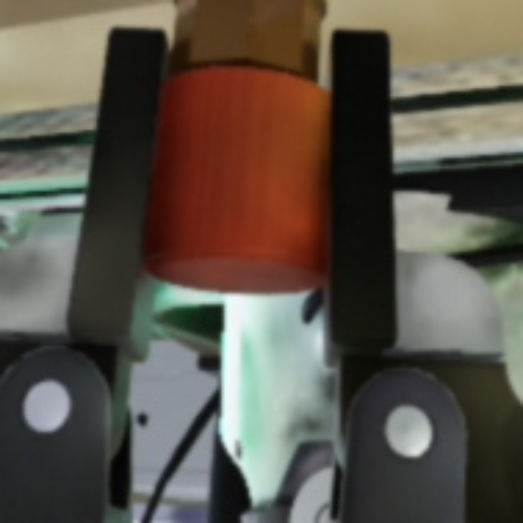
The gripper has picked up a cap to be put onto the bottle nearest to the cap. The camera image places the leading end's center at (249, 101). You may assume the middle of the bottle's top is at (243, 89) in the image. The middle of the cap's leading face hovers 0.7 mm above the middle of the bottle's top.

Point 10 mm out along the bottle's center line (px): (237, 166)
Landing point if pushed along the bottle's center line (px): (249, 96)
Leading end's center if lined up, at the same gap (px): (243, 94)
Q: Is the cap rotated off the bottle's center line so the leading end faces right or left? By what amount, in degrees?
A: 0.3 degrees left
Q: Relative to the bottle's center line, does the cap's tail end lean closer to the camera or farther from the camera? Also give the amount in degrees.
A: 1.3 degrees farther
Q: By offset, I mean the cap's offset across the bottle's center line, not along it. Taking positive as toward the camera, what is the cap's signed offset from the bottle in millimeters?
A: -2.1 mm
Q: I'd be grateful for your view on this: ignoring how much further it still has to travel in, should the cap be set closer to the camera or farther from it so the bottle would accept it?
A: closer
